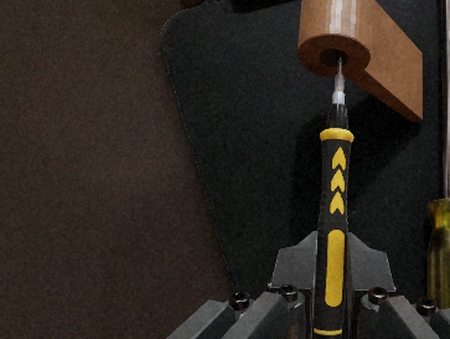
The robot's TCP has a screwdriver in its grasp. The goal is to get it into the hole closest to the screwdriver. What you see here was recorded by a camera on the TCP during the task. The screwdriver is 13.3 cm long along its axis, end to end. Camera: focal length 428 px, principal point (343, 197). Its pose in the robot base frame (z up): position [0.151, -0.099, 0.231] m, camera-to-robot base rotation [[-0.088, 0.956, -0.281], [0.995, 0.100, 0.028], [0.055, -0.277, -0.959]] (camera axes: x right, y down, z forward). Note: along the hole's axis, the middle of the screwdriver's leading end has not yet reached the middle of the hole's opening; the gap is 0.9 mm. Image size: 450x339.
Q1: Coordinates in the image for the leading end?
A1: (340, 56)
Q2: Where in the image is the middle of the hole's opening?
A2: (333, 58)
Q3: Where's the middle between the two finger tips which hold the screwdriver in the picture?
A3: (332, 236)
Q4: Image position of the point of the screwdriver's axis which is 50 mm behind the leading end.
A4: (335, 168)
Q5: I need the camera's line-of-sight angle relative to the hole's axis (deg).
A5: 56°
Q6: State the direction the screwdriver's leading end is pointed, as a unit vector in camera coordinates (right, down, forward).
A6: [0.04, -1.00, 0.08]
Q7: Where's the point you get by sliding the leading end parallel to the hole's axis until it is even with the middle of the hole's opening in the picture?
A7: (340, 55)
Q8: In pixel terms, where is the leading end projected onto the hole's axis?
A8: (333, 59)
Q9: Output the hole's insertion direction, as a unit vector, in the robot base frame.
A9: [-1.00, -0.04, 0.00]
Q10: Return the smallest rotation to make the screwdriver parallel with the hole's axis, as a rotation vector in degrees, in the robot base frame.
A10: [0, -12, -1]
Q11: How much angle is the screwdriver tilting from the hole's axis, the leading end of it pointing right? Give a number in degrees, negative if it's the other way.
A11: -1
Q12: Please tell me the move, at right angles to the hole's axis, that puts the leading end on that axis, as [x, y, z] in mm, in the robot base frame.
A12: [0.1, -2.9, -2.6]
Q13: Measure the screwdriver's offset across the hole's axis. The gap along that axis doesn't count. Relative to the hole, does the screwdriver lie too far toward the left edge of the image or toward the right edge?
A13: It lies too far toward the right edge.
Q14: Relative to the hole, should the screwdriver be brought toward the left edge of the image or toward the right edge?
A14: It should be brought toward the left edge.
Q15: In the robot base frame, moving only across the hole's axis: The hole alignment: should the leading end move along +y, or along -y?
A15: -y
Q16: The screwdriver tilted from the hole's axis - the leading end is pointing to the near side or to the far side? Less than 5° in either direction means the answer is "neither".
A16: Near side
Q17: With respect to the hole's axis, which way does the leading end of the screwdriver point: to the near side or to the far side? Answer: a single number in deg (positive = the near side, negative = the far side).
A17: 12
